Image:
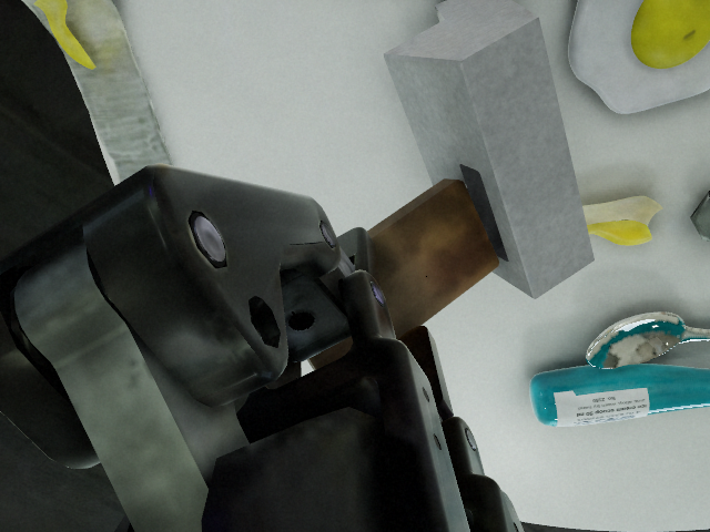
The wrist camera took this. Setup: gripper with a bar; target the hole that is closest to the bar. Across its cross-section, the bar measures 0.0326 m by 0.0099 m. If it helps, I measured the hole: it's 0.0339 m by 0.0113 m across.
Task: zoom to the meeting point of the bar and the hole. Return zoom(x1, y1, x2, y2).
zoom(340, 130, 530, 320)
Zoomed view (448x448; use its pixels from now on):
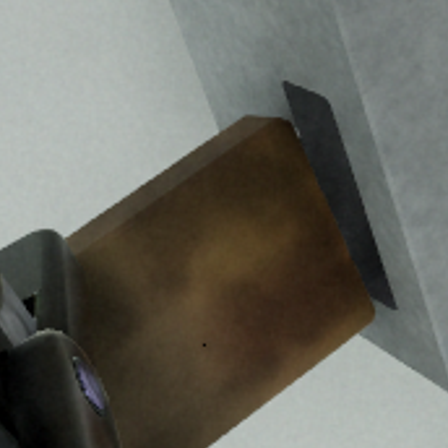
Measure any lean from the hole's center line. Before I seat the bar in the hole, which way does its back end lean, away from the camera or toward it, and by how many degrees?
Toward the camera, by 6 degrees.
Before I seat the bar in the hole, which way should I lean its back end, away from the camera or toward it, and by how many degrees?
Away from the camera, by 6 degrees.
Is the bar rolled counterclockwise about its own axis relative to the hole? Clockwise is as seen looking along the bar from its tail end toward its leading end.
Yes
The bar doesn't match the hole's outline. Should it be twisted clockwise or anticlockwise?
clockwise
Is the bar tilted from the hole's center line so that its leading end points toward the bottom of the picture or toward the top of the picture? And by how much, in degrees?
Up, 4 degrees
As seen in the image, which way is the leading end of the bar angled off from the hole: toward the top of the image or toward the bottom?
top
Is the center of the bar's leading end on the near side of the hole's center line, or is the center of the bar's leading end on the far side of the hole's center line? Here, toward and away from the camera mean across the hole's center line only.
Far side
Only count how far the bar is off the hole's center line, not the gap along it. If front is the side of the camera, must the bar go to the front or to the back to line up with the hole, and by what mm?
To the front, 4 mm.
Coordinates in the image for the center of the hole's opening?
(340, 198)
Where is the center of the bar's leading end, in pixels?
(316, 214)
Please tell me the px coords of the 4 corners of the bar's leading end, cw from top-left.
(248, 109), (291, 111), (383, 318), (339, 306)
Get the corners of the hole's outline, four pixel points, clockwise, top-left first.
(280, 78), (328, 97), (399, 313), (351, 285)
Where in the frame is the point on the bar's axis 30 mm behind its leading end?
(145, 339)
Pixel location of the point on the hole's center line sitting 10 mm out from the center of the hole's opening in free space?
(278, 237)
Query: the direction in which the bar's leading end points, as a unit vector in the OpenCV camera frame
[0.79, -0.56, 0.24]
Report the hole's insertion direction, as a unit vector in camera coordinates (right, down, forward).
[0.84, -0.52, 0.14]
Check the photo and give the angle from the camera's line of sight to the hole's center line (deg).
68 degrees
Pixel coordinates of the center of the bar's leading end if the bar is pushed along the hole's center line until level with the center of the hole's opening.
(330, 206)
